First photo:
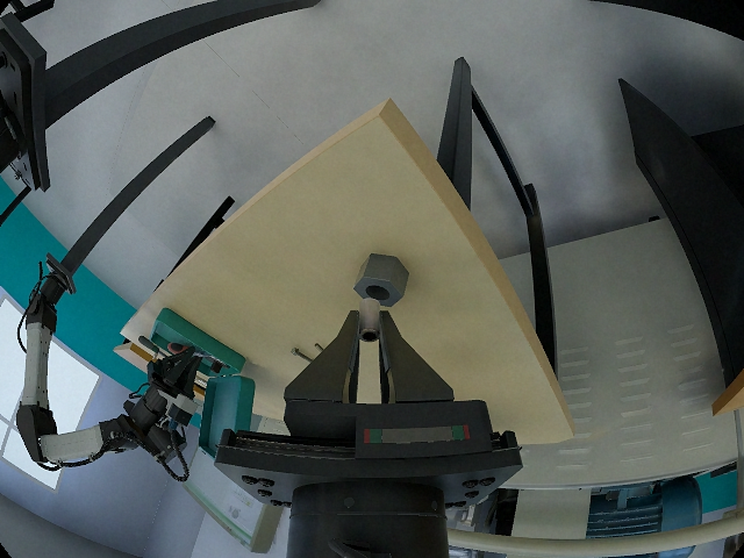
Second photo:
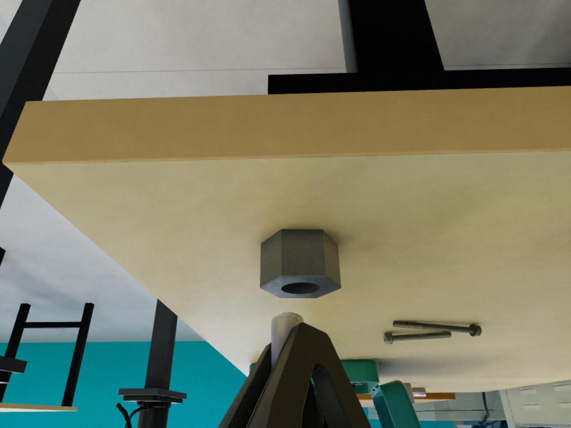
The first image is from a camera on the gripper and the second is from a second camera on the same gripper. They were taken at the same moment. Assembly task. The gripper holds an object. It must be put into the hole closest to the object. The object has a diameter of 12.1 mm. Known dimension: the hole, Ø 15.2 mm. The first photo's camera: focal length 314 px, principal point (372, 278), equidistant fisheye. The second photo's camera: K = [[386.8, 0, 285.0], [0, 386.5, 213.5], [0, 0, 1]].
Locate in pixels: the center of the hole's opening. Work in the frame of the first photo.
(377, 293)

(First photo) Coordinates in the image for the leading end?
(369, 304)

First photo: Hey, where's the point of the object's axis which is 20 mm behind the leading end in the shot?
(369, 332)

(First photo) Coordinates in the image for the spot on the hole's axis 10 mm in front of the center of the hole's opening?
(373, 306)

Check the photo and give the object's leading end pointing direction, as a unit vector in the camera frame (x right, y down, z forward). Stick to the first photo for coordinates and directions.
[0.00, -0.69, 0.72]

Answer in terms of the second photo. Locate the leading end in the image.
(287, 320)

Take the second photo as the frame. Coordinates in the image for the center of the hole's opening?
(300, 288)

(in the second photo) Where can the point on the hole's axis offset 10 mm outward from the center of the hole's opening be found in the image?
(301, 314)

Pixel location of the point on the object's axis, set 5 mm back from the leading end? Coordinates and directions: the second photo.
(287, 332)

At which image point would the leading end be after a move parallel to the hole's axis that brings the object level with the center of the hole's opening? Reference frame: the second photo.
(286, 287)

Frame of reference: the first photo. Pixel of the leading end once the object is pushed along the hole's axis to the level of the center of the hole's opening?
(374, 287)

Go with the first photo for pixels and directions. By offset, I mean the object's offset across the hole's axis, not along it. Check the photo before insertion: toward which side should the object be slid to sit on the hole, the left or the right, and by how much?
The right, 3 mm

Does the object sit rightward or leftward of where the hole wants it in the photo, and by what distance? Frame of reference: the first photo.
Leftward, 3 mm

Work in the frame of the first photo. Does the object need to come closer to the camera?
No.

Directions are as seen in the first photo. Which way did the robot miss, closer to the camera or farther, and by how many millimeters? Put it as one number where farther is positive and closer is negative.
-5 mm

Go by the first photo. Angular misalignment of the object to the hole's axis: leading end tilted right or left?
Left

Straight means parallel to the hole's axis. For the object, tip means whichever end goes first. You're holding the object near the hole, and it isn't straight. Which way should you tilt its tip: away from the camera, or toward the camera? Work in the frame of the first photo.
toward

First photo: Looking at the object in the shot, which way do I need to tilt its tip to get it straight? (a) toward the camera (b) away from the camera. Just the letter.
a
